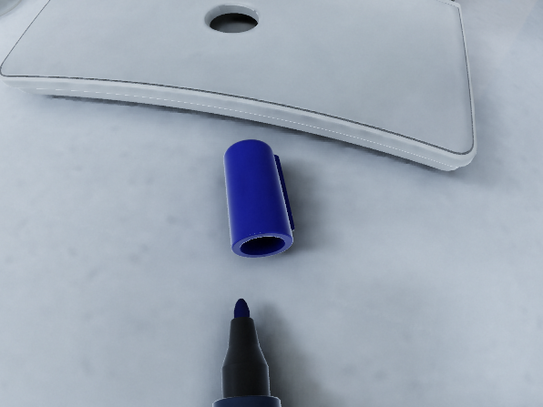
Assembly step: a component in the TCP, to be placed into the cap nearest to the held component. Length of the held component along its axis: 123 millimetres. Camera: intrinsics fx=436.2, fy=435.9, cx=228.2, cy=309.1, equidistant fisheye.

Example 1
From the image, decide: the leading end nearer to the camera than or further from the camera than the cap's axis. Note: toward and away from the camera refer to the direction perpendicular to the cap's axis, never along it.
further

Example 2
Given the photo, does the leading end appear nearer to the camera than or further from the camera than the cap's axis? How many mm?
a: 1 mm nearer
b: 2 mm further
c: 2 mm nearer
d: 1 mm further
b

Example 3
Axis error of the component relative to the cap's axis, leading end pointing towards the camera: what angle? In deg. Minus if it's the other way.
-7

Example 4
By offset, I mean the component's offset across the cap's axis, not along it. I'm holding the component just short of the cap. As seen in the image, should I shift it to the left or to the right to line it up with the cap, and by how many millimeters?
To the right, 8 mm

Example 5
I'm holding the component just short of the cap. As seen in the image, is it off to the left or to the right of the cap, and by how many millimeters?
To the left, 8 mm
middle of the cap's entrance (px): (262, 246)
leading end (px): (240, 298)
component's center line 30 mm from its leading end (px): (246, 400)
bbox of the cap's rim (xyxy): [239, 236, 285, 255]
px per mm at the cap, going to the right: 3.4
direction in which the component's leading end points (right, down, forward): [-0.04, -0.93, 0.37]
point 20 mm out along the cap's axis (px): (272, 310)

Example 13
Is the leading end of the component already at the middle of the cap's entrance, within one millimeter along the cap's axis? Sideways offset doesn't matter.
no
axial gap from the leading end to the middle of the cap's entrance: 15 mm
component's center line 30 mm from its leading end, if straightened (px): (253, 401)
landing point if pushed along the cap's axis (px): (235, 252)
